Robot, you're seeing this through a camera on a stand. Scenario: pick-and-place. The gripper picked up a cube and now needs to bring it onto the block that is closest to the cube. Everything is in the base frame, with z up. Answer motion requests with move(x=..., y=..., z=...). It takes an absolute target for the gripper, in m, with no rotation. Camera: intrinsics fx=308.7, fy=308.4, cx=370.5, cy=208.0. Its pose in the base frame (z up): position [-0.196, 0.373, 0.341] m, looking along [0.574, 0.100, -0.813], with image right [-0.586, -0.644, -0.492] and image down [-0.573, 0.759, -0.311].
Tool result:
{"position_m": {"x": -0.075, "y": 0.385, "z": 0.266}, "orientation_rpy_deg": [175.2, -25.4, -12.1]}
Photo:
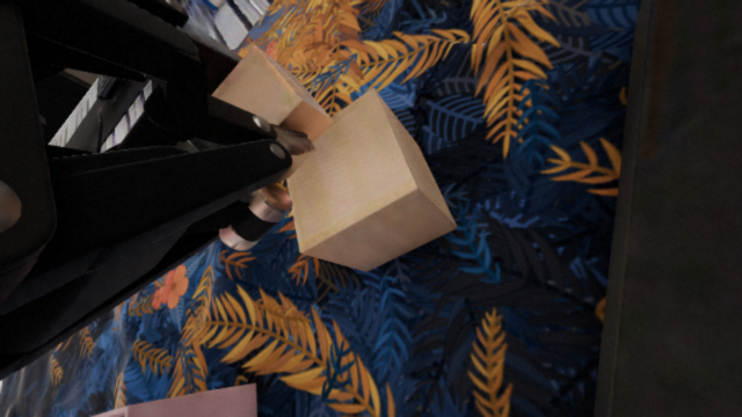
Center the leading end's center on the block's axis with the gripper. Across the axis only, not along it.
move(x=-0.100, y=0.387, z=0.266)
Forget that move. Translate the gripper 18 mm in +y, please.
move(x=-0.075, y=0.403, z=0.266)
